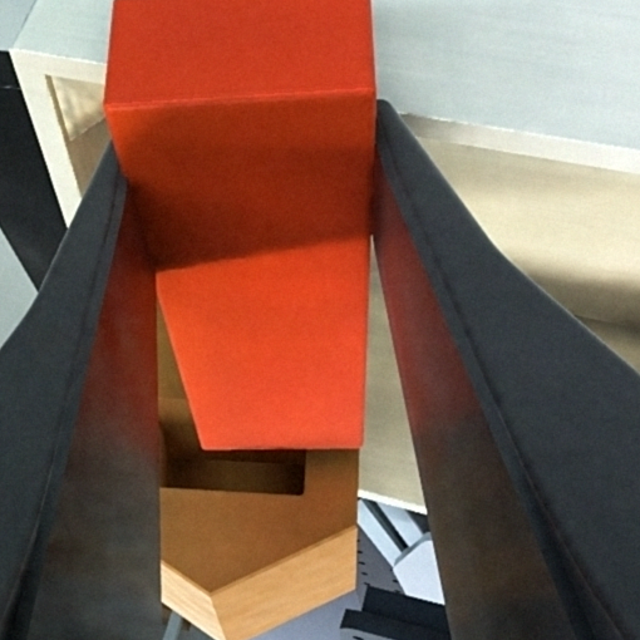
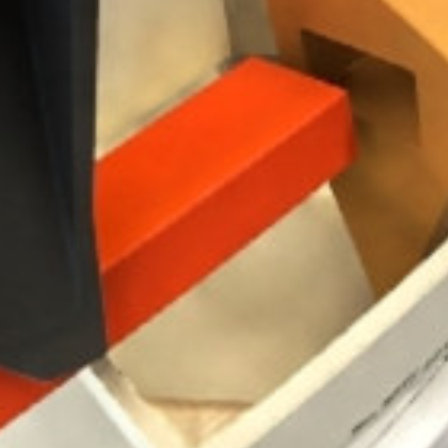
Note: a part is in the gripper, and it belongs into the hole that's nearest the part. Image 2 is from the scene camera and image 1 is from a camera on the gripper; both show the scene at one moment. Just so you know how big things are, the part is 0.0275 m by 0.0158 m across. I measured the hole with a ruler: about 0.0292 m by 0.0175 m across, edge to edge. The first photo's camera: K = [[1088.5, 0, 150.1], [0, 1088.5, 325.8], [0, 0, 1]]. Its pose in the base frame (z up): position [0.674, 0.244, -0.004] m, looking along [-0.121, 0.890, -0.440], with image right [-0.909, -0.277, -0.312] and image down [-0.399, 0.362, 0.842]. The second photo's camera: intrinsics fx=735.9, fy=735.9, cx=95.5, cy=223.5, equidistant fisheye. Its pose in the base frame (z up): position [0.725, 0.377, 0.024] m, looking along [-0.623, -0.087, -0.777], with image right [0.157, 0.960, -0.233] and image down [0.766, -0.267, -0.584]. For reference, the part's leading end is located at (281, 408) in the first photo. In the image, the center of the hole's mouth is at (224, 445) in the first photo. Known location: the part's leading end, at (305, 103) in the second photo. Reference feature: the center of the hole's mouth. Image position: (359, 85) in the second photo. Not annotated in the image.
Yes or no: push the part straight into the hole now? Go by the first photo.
No. Turn the part 4 deg clockwise, as seen from its tail end. Shift the part 11 mm to the left and 2 mm nearer to the camera. Then guide it straight in.
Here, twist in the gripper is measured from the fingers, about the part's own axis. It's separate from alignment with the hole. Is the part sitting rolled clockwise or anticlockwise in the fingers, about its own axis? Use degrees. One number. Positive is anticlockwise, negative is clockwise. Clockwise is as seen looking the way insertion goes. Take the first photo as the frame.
-5
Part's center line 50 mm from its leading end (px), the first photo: (262, 252)
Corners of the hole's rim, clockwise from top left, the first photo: (149, 397), (309, 404), (303, 495), (137, 486)
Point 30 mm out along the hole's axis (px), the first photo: (205, 366)
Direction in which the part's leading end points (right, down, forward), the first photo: [0.15, 0.48, 0.86]
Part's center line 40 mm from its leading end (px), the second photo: (151, 215)
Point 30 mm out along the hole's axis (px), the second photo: (247, 171)
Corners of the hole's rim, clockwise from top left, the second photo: (298, 26), (415, 72), (421, 148), (313, 96)
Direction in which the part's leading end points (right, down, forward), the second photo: [0.80, -0.56, 0.21]
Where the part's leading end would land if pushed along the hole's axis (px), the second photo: (325, 88)
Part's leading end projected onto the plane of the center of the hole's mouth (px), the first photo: (283, 422)
